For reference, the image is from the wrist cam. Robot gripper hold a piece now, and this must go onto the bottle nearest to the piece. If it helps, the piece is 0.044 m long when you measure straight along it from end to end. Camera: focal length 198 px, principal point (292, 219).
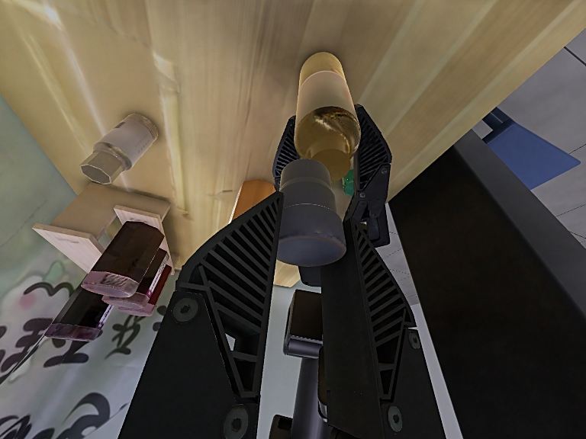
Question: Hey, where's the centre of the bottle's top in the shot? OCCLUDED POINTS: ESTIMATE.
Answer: (329, 166)
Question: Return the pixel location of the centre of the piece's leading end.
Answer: (305, 177)
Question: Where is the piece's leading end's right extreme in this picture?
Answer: (330, 176)
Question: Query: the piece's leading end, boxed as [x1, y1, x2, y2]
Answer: [281, 158, 329, 194]
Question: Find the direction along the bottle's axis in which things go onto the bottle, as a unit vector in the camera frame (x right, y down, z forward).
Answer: [0.06, -0.79, 0.60]
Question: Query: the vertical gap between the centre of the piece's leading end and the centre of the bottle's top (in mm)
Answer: 14.6
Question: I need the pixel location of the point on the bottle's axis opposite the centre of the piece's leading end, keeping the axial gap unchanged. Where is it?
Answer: (330, 183)
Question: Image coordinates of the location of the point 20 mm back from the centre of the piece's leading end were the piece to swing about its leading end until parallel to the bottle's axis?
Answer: (304, 205)
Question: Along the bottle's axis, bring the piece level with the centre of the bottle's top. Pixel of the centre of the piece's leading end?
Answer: (305, 161)
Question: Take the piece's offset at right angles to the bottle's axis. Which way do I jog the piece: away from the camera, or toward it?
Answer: away
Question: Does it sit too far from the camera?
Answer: No.
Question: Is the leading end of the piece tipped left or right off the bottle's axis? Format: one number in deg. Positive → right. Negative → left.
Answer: -0.7
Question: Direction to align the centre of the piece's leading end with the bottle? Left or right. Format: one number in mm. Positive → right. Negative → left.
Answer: +13.8
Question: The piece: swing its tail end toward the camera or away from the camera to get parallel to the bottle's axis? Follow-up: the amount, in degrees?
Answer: 3.8 deg toward
